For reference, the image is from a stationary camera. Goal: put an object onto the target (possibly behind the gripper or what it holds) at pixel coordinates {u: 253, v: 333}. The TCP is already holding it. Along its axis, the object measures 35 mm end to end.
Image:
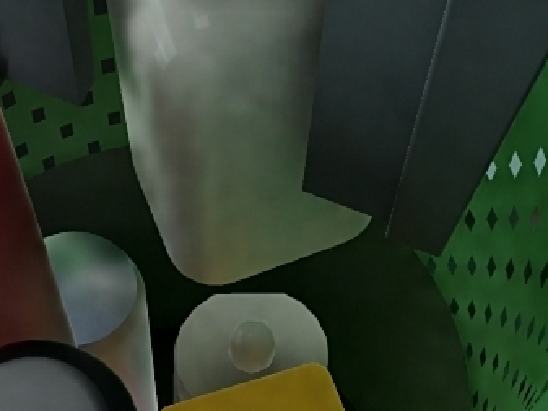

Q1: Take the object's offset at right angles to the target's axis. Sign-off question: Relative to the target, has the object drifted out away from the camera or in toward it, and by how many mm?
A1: In toward the camera, 1.3 mm
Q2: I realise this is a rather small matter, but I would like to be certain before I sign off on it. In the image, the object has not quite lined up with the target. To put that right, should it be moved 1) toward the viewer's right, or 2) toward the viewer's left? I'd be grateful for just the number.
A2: 1
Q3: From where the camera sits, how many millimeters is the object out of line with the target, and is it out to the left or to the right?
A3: 1.2 mm, to the left
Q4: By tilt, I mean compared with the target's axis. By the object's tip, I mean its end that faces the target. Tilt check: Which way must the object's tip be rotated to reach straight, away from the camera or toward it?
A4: The tip must be rotated 4.1° toward the camera.
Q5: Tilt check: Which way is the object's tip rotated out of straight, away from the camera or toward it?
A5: The tip is rotated 4.1° away from the camera.
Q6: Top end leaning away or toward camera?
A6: toward
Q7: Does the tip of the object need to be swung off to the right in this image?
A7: No.
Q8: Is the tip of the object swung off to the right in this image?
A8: Yes.
